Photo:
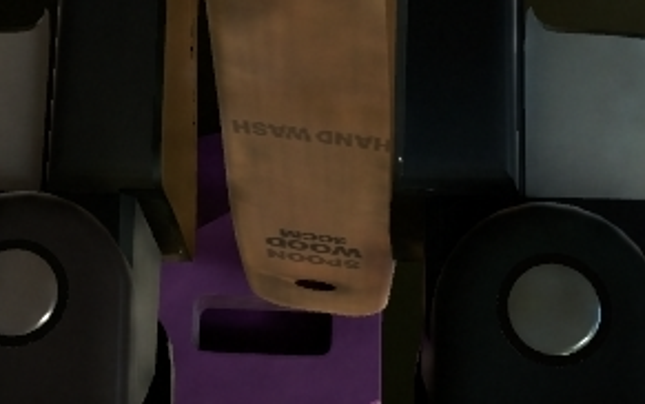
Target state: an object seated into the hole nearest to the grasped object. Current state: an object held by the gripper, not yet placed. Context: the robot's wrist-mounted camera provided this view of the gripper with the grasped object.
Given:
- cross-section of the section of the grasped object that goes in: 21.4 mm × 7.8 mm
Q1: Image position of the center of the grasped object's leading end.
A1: (320,289)
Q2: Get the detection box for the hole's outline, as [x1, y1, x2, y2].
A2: [191, 293, 331, 355]
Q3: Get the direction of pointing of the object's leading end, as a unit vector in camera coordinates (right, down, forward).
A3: [0.10, 0.39, 0.91]
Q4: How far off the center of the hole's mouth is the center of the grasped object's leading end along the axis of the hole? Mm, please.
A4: Can't tell exactly when looking along the axis: probably 3 to 32 mm. A side view would help.
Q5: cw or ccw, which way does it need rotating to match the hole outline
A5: ccw
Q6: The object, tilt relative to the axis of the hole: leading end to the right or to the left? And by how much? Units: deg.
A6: 1 degree left
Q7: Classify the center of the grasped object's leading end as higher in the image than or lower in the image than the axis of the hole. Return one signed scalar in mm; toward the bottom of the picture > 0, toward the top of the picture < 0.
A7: -2.6
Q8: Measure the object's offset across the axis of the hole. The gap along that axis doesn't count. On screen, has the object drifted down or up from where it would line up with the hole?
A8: Up
